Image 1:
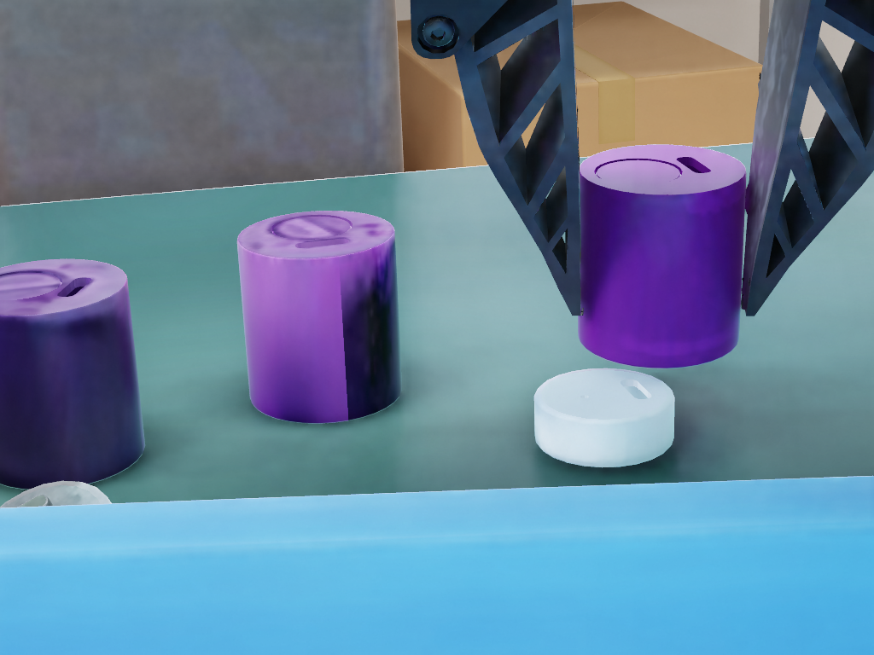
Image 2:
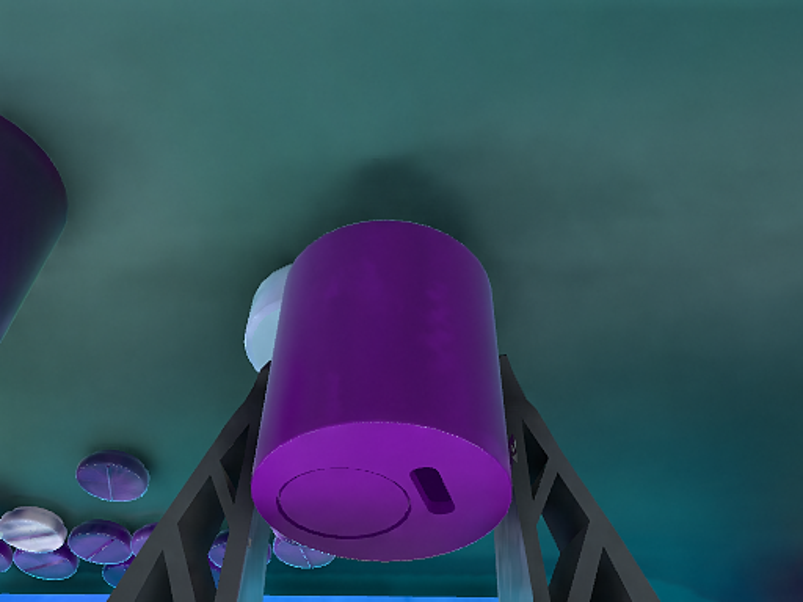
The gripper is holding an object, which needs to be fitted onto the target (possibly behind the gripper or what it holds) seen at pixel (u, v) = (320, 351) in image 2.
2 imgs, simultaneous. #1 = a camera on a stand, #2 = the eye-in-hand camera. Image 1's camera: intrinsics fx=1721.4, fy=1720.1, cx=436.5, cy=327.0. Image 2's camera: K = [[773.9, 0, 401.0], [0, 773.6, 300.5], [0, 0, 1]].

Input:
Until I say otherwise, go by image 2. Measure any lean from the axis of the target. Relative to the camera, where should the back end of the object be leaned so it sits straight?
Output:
Toward the camera
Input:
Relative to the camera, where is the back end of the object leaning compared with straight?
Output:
Away from the camera
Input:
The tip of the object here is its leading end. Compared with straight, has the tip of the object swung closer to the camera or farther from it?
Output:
closer
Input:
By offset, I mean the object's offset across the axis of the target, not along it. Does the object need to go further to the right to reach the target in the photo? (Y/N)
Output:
N
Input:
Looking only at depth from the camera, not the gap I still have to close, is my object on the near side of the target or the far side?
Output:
It's on the near side.
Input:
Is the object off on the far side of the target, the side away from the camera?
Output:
No
